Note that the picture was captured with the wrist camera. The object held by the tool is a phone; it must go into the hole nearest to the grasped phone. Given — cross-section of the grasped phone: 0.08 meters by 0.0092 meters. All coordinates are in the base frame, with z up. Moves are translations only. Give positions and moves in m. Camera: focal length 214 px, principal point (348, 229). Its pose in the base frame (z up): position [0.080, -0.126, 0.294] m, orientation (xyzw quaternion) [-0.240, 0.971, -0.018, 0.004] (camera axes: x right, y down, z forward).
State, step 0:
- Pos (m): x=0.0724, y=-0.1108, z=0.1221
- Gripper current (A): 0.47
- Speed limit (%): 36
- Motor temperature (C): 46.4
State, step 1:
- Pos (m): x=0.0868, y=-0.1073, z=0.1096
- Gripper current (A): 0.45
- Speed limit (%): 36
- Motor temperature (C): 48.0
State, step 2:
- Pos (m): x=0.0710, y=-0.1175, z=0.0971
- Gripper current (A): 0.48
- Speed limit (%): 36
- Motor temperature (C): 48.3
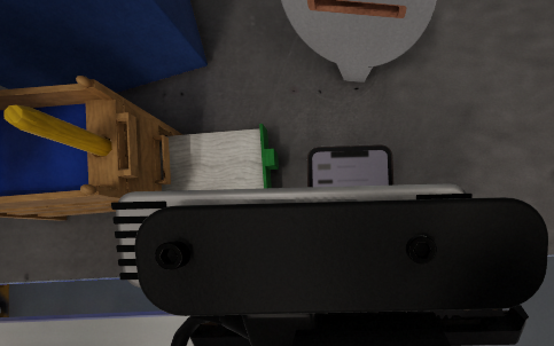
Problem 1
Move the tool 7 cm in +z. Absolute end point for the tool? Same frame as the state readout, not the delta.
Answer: x=0.0710, y=-0.1175, z=0.1671
